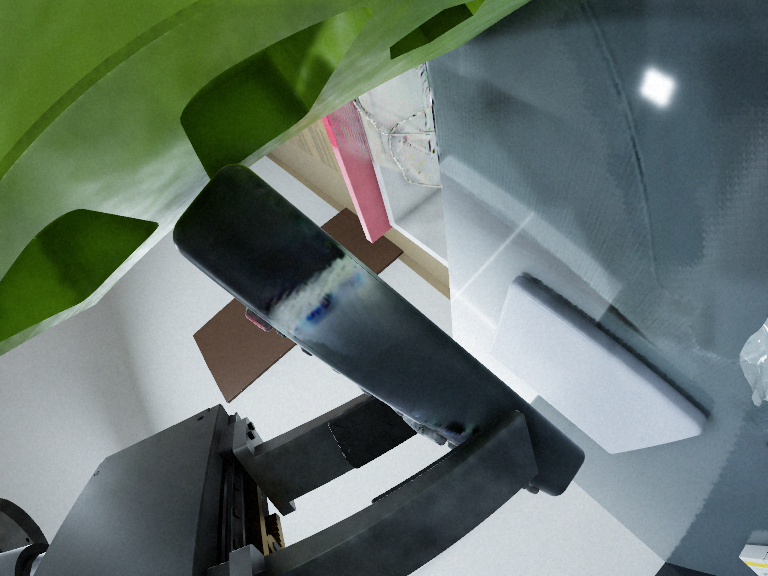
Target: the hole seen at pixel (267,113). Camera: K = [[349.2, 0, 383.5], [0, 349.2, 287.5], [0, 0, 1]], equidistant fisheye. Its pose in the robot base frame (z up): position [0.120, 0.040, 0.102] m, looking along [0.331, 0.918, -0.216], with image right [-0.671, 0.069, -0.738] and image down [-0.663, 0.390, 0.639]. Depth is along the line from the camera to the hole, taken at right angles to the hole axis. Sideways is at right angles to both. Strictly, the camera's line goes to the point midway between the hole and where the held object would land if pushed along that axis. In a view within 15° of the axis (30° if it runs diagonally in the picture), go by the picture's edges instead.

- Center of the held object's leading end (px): [208, 209]
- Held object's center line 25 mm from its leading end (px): [282, 269]
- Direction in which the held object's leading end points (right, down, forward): [-0.73, -0.60, -0.33]
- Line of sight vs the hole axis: 76 degrees
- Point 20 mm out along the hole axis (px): [334, 205]
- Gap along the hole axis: 0.3 cm
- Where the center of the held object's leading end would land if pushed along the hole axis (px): [201, 200]
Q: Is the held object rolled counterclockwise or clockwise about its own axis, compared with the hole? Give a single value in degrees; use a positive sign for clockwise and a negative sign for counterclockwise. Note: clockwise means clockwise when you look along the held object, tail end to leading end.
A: 2
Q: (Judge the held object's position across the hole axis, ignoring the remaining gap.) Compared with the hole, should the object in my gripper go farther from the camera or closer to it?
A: It should go closer to the camera.
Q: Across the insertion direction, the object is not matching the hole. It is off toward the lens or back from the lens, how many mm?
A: Back from the lens, 32 mm.
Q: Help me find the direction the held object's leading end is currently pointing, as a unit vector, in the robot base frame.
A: [0.78, -0.58, 0.22]
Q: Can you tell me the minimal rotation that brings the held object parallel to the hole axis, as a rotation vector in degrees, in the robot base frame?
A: [8, 10, -4]
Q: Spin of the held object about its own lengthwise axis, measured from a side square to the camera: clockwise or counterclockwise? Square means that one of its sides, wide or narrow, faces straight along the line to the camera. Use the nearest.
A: Clockwise
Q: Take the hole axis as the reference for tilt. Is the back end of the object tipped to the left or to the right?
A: right
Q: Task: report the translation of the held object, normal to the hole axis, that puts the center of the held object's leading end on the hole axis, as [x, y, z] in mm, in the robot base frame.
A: [-21.9, -25.3, -18.3]
